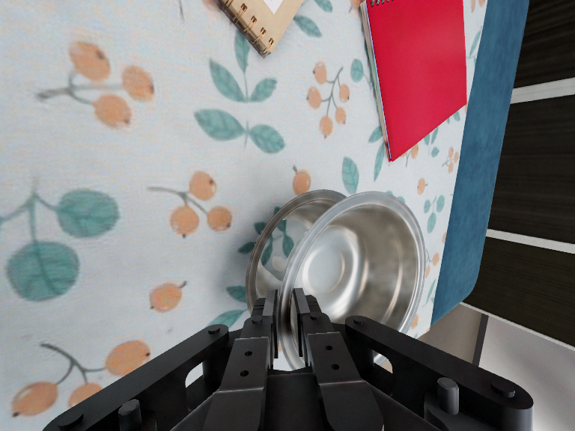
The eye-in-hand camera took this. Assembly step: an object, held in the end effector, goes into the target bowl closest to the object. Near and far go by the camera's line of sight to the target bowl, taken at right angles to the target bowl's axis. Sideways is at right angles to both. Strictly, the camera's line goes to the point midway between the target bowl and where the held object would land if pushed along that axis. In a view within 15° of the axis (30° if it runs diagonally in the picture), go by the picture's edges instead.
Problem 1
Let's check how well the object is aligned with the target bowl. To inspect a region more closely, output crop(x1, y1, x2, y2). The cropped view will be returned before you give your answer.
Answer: crop(200, 110, 480, 390)
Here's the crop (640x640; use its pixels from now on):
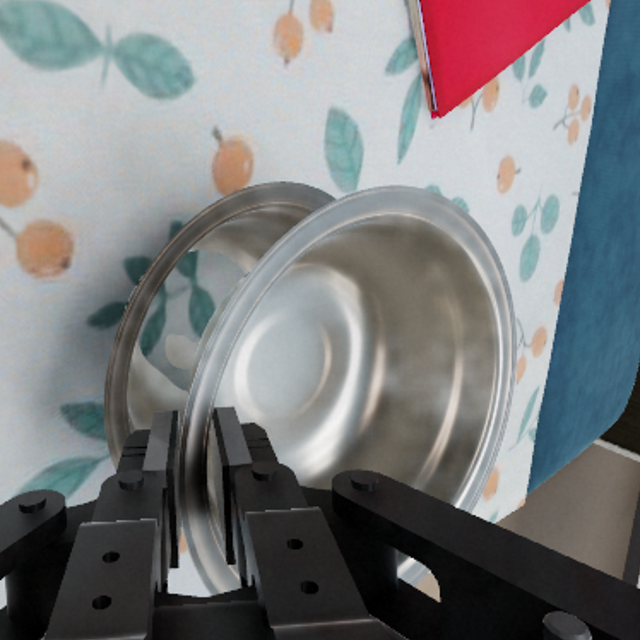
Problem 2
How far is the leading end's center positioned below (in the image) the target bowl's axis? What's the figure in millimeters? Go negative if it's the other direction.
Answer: -1
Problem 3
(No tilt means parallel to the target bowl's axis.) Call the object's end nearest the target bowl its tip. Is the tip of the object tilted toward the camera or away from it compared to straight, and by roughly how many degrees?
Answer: Away from the camera, 6°
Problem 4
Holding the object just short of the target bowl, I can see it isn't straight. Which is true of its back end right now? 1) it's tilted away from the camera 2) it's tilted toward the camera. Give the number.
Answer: 2
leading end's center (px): (284, 366)
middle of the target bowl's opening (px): (268, 361)
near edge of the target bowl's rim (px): (150, 300)
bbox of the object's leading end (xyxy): [198, 269, 356, 462]
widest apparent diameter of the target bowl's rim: 326 px
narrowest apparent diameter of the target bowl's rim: 225 px
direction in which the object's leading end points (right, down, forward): [-0.50, -0.12, 0.86]
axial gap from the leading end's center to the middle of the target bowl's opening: 8 mm
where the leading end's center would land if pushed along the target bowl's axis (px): (269, 359)
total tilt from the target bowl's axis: 6°
